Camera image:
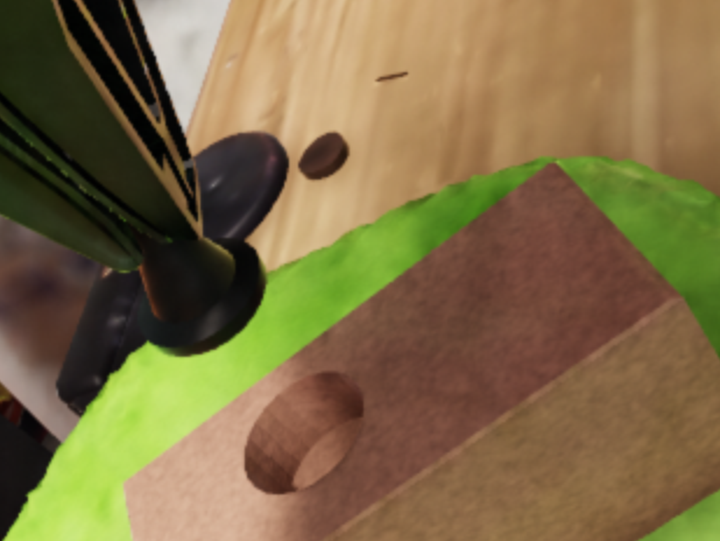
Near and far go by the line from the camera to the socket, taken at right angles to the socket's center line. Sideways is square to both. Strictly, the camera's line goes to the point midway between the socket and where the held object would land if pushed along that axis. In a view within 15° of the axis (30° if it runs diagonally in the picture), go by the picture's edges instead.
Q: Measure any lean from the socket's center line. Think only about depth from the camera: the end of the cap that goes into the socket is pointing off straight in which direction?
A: Away from the camera
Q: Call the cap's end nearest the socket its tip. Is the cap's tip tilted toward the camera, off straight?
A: No.
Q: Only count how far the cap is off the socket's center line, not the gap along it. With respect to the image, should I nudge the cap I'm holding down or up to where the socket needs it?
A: down
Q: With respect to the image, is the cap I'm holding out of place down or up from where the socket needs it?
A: up
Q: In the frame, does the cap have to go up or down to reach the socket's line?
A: It has to go down in the frame.
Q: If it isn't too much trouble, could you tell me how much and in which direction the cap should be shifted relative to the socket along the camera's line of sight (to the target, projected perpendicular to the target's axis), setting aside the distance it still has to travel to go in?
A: 2 mm toward the camera
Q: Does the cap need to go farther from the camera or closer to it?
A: Closer to the camera, by 2 mm.
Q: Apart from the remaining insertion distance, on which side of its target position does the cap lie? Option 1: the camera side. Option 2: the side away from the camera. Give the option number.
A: 2
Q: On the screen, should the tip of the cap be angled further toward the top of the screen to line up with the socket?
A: Yes
